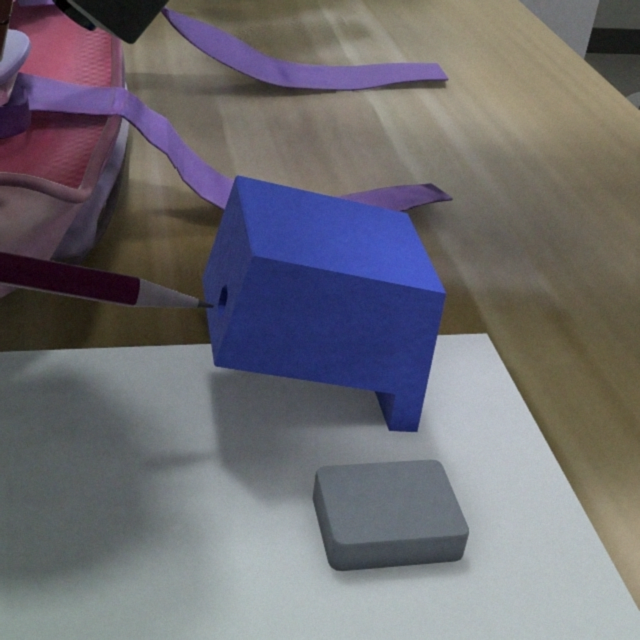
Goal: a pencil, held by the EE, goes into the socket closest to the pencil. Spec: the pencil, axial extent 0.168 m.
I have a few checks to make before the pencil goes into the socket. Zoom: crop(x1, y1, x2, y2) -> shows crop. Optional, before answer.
crop(100, 230, 240, 370)
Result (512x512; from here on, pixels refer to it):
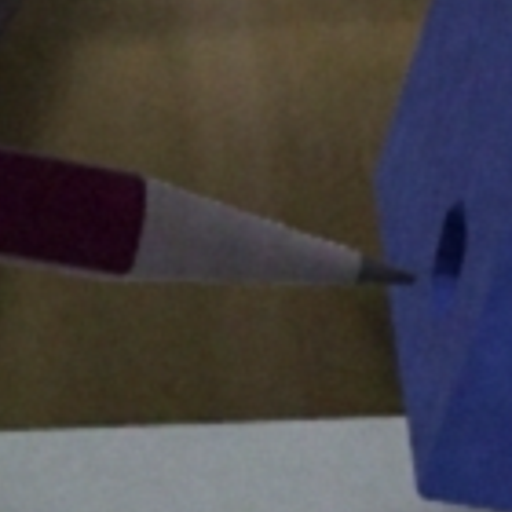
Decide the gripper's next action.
Move the pencil 2 mm toward the top of the picture and 1 mm away from the viewer. Then push it straight in.
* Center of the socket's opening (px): (448, 259)
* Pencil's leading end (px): (414, 279)
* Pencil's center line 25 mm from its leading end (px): (78, 218)
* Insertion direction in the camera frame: [0.93, 0.16, 0.34]
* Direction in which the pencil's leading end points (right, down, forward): [0.92, 0.17, 0.36]
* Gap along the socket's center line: 3 mm
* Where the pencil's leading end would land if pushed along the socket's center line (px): (448, 285)
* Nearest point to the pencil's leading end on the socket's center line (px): (415, 253)
